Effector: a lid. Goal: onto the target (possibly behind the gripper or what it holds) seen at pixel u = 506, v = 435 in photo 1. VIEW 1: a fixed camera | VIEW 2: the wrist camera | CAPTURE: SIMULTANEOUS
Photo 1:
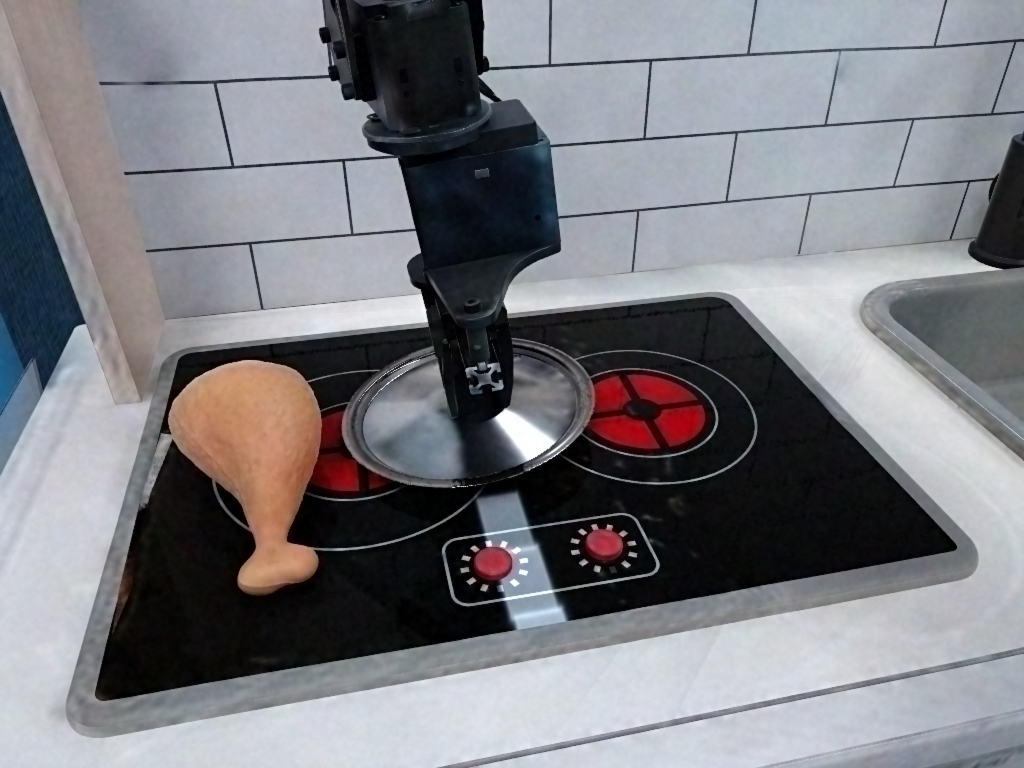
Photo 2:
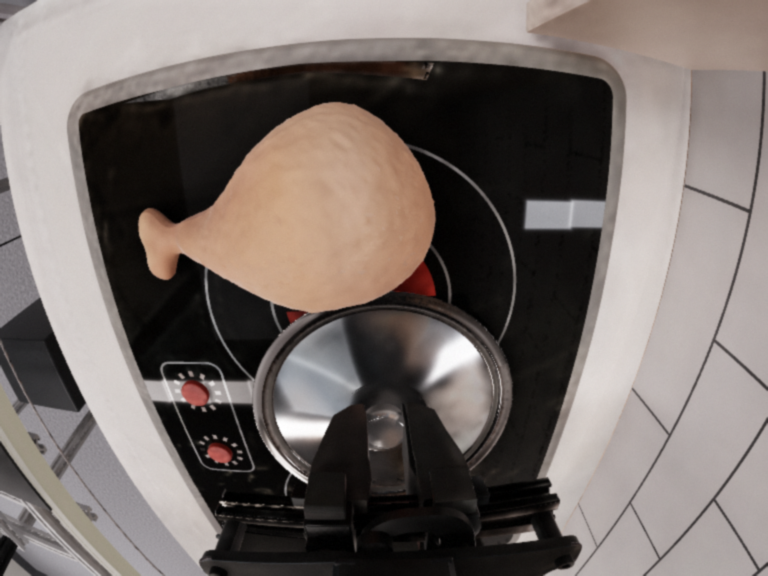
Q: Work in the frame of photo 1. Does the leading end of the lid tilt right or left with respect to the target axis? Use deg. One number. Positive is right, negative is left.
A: +6
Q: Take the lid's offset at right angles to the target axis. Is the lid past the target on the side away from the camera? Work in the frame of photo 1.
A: Yes
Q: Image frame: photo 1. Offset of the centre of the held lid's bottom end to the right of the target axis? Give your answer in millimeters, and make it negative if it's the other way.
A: -14.2
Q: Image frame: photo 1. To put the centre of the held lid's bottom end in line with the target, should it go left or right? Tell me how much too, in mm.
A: Right, 14.2 mm
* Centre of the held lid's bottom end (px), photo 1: (469, 409)
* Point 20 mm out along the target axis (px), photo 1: (505, 393)
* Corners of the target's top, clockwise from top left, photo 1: (178, 353), (723, 294), (963, 551), (88, 707)
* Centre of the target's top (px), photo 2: (355, 424)
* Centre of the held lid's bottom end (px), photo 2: (384, 411)
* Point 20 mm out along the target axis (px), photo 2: (354, 461)
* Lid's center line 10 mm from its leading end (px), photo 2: (385, 427)
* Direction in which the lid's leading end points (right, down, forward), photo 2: [-0.05, -0.32, 0.94]
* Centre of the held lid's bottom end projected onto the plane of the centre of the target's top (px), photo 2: (383, 401)
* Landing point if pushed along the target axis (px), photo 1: (469, 421)
